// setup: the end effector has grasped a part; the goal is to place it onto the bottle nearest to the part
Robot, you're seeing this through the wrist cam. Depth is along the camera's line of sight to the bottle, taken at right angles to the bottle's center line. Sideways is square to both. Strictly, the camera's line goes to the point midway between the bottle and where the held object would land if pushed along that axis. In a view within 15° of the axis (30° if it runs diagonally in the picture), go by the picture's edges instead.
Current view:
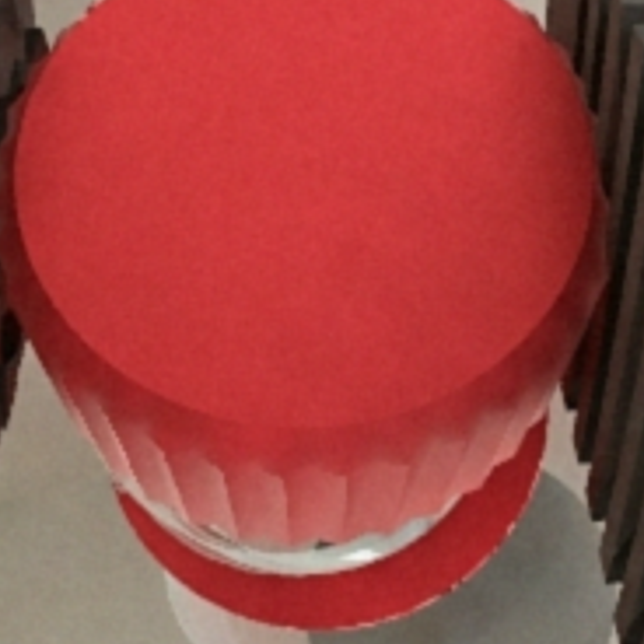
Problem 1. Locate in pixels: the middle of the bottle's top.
(279, 346)
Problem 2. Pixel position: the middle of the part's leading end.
(305, 294)
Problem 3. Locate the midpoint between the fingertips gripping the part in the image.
(305, 76)
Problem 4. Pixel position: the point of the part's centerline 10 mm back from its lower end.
(304, 213)
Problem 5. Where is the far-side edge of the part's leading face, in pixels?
(187, 103)
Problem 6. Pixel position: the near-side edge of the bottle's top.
(388, 522)
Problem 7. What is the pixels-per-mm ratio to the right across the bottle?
16.7
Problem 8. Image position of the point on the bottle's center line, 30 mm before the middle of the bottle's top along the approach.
(123, 116)
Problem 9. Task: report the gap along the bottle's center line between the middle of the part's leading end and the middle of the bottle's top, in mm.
3.6 mm
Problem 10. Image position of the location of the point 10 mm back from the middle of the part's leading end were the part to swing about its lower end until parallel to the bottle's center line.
(269, 229)
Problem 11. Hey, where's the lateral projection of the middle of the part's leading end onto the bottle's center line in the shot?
(266, 328)
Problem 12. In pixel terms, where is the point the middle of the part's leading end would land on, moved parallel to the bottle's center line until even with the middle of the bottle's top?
(316, 314)
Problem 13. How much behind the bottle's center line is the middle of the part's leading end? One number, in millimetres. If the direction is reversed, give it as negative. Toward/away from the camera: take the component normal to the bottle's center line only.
0.5
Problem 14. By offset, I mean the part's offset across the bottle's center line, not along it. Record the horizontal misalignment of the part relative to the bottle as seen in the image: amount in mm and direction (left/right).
2.9 mm right
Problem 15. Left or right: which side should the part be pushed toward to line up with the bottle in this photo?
left
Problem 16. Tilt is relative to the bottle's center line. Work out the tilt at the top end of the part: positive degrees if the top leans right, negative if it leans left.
+11.1°
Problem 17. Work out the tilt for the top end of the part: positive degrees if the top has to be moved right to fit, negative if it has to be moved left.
-11.1°
